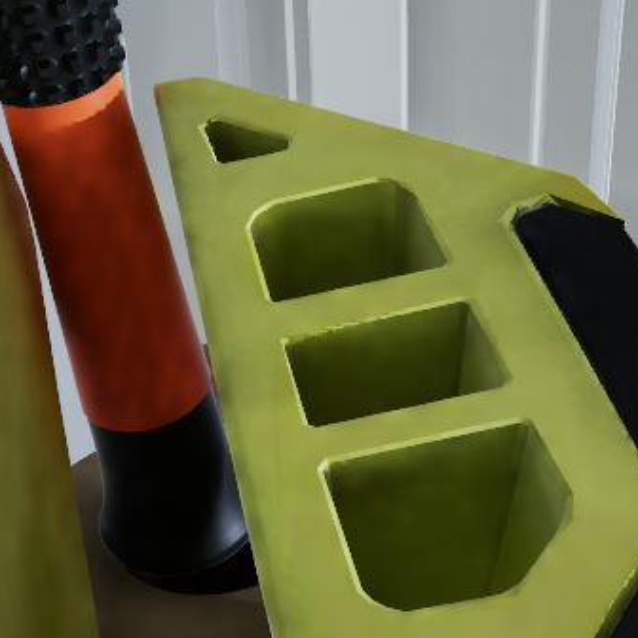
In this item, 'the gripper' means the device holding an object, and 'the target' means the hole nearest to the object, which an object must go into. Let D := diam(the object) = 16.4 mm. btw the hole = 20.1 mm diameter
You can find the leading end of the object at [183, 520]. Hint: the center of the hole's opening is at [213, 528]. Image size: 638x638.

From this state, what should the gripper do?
Swing the object's back end 6° to the right and 6° further from the camera, pivoting on its leading end. Shift the object 2.9 mm to the right. Then guide it straight in.
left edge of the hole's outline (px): [112, 541]
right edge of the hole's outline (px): [312, 515]
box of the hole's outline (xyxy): [113, 470, 314, 594]
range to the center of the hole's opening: 13.0 cm
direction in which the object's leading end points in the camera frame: [0.19, 0.80, 0.57]
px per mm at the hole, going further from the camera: 6.1
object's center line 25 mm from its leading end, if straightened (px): [153, 296]
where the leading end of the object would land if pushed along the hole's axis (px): [184, 531]
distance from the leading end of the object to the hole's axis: 2.9 mm
